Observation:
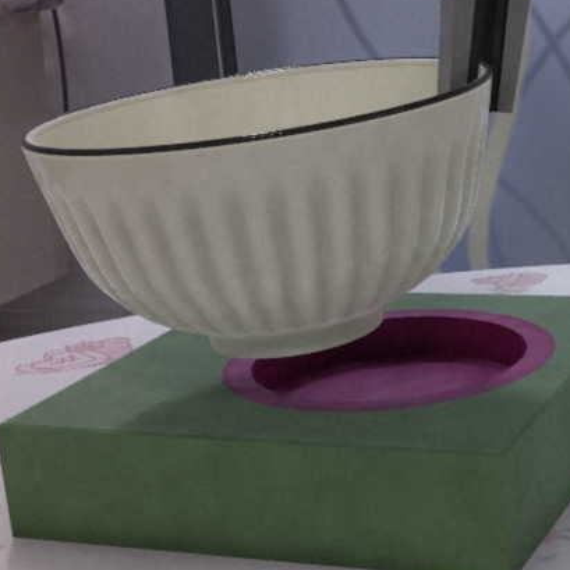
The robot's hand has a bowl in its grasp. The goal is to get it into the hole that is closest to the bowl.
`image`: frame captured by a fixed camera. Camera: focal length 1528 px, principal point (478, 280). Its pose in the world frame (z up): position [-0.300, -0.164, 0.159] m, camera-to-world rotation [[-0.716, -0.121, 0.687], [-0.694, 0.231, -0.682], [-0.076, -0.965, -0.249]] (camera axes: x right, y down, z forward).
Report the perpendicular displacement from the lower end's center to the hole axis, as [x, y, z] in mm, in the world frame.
[1.6, -32.9, 0.0]
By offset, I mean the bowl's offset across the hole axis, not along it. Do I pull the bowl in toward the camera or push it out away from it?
Push it out away from the camera, 22.1 mm.
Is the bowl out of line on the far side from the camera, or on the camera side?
On the camera side, 22.1 mm.
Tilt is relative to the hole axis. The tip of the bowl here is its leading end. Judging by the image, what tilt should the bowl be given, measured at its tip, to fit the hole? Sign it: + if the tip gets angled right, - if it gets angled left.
-3°
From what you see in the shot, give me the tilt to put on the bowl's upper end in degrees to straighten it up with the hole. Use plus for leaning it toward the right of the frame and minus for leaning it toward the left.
3°
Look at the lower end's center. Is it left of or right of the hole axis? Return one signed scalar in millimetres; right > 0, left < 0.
-24.3
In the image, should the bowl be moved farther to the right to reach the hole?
Yes
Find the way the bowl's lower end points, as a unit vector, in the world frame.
[-0.03, -0.05, -1.00]
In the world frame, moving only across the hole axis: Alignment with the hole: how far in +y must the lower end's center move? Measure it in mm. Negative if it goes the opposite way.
-32.9
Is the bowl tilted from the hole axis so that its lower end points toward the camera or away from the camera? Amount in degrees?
1° away
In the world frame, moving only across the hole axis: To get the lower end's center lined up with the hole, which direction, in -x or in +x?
+x
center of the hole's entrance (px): (389, 355)
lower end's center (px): (297, 329)
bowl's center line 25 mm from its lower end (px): (282, 239)
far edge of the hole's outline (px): (382, 318)
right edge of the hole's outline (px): (525, 340)
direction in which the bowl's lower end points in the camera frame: [0.13, 0.96, 0.26]
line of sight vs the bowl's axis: 74°
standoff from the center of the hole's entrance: 16.5 mm
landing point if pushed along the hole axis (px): (304, 388)
